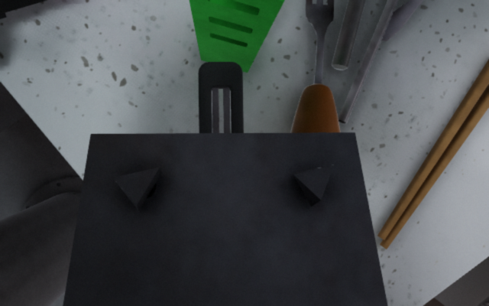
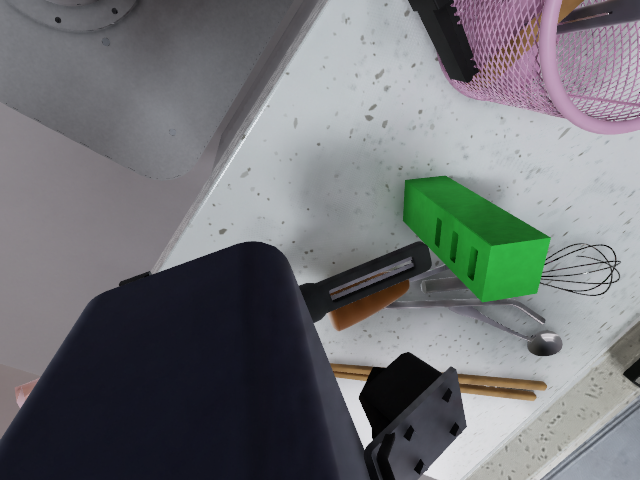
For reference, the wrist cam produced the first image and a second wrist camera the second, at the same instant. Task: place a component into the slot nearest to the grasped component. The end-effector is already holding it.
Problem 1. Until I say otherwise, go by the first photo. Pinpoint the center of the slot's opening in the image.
(230, 25)
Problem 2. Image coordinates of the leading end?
(220, 63)
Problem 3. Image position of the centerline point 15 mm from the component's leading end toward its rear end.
(221, 104)
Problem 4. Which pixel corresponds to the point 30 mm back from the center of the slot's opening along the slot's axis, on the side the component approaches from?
(212, 103)
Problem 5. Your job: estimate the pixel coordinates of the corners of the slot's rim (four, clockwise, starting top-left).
(208, 15), (253, 28), (251, 34), (209, 21)
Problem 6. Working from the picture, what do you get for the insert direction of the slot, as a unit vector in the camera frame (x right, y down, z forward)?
[0.24, -0.97, -0.04]
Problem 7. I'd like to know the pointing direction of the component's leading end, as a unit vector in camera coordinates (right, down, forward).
[-0.02, -1.00, 0.00]
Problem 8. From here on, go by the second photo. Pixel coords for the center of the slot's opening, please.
(453, 246)
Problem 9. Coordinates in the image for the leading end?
(428, 253)
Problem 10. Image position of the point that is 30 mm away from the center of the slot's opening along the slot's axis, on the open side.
(397, 254)
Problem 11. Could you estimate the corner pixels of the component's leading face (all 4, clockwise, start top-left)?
(423, 239), (428, 243), (433, 267), (428, 263)
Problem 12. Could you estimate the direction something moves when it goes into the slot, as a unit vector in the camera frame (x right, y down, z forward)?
[0.98, -0.13, 0.14]
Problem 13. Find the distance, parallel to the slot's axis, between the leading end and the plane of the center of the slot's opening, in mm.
15.4 mm
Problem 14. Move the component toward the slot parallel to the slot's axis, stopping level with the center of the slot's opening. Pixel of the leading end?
(457, 249)
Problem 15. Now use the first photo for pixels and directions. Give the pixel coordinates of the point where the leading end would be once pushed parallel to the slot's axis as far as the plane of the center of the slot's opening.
(230, 21)
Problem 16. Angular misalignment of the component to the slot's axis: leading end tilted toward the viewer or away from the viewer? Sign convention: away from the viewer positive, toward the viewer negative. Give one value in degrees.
4
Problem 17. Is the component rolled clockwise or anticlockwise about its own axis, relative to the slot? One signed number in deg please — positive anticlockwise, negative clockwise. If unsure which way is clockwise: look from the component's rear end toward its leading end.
4
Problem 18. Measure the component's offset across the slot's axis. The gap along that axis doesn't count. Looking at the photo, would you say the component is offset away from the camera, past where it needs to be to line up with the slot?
No
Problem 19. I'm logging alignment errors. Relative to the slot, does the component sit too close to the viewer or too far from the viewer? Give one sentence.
It sits too close to the viewer.
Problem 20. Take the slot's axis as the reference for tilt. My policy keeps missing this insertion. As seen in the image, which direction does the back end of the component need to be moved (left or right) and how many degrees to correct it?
Left, 14 degrees
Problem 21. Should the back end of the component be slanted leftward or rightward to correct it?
It should be slanted leftward.
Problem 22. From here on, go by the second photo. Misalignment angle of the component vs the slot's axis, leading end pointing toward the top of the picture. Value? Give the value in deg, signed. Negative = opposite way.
14
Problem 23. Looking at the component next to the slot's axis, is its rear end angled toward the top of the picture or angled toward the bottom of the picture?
down
